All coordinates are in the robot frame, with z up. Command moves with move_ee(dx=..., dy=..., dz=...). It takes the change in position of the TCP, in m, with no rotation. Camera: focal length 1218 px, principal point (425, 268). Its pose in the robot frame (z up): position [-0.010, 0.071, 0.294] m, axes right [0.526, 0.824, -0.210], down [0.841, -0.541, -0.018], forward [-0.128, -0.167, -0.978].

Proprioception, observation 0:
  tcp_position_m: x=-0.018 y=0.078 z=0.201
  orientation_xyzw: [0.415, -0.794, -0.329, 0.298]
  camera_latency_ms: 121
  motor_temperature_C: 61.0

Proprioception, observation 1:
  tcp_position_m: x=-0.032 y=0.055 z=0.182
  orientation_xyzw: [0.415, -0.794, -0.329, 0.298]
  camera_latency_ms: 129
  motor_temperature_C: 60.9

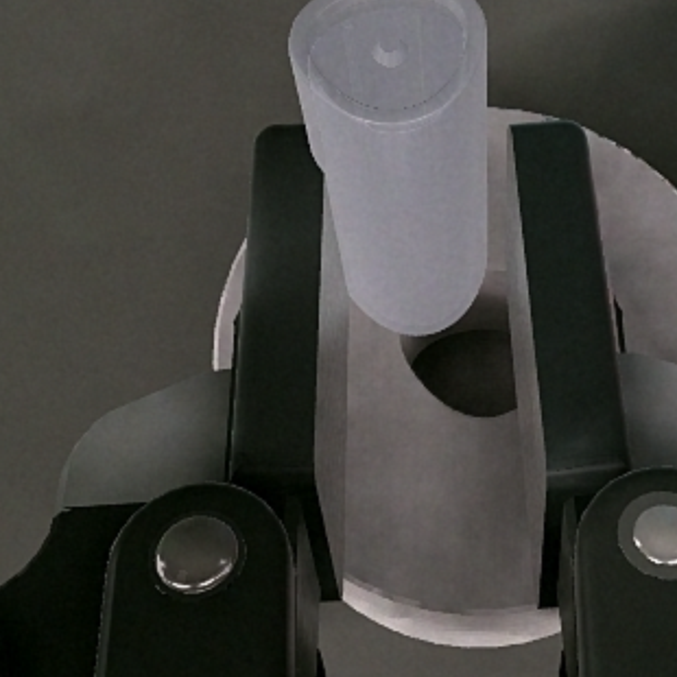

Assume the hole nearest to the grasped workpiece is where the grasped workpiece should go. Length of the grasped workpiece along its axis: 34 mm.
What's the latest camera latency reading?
129 ms
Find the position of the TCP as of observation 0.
x=-0.018 y=0.078 z=0.201
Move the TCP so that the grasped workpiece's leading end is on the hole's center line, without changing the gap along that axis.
move_ee(dx=0.005, dy=0.005, dz=0.000)
